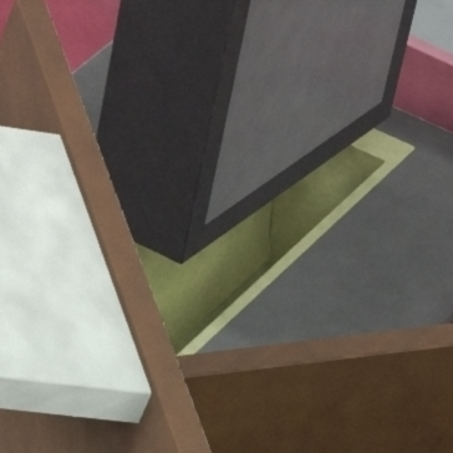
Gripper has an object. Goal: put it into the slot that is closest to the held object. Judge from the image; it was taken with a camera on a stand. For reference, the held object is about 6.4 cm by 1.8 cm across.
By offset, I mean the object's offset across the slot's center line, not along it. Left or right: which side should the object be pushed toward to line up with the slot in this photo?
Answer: left
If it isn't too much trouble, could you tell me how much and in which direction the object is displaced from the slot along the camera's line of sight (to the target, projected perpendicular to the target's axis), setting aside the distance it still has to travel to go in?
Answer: 2 mm away from the camera
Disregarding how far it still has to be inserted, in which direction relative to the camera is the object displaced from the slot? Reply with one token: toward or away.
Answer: away
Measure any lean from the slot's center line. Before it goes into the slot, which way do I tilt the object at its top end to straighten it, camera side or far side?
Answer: Camera side
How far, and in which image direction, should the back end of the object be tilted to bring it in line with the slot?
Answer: 6° to the left
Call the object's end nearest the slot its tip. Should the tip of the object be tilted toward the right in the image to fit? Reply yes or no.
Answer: yes
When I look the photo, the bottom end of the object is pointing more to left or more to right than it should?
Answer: left
